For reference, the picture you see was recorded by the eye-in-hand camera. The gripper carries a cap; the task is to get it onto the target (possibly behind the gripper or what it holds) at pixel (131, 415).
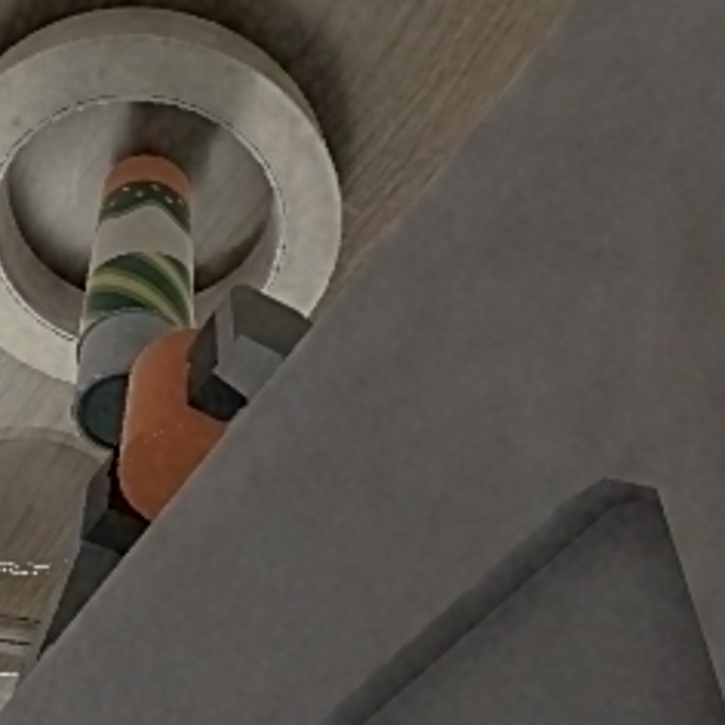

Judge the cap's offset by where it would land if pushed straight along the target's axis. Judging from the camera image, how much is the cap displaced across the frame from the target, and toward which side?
13.3 mm toward the right

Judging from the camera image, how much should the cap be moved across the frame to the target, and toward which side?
13.3 mm toward the left

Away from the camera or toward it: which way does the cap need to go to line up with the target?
away
